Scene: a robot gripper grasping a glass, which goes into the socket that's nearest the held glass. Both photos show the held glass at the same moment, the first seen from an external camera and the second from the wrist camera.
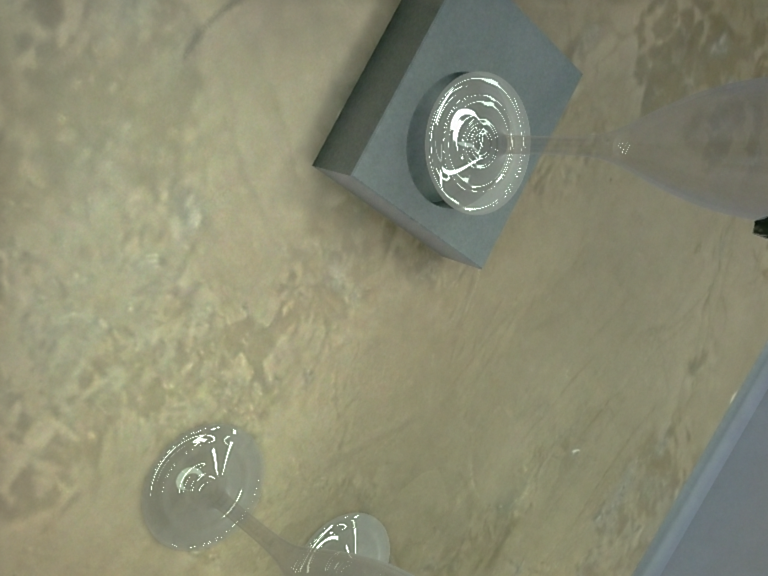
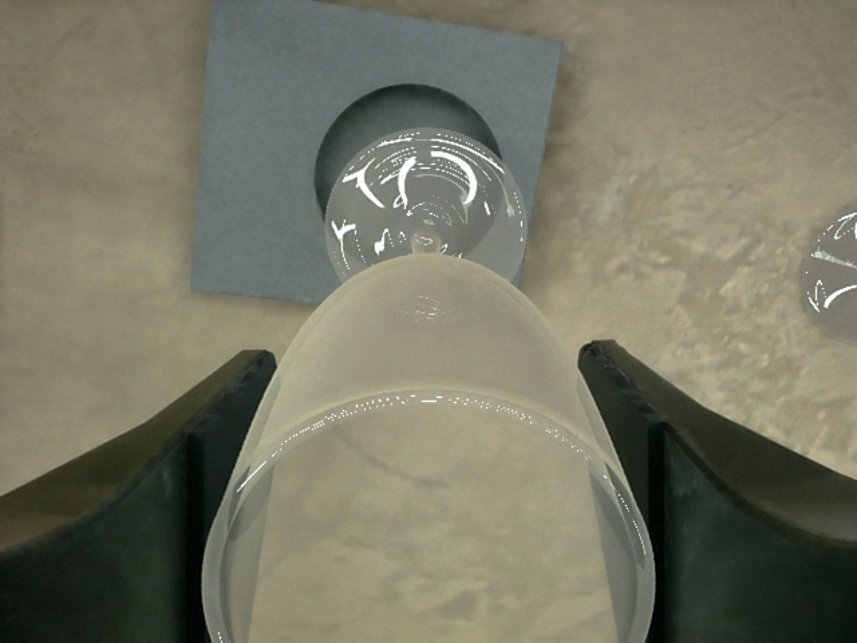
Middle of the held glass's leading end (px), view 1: [476, 144]
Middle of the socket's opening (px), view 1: [460, 141]
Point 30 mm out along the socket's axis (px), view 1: [499, 149]
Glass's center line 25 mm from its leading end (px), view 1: [513, 144]
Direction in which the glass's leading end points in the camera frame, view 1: [-0.63, -0.12, 0.77]
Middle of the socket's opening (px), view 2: [410, 182]
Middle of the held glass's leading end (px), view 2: [426, 229]
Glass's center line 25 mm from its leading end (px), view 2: [426, 245]
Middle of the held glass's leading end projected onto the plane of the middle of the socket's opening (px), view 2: [417, 216]
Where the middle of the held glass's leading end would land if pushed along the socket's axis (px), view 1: [441, 137]
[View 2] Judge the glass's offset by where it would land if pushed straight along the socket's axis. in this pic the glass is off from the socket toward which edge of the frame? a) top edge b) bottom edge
b
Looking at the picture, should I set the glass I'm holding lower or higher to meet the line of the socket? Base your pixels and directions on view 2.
higher
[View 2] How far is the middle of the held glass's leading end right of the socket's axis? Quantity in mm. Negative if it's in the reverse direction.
3
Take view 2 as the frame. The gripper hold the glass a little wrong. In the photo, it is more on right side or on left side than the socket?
Right side
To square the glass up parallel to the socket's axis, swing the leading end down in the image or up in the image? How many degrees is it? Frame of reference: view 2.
1° down
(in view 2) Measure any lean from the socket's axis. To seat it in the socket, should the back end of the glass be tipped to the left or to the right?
right
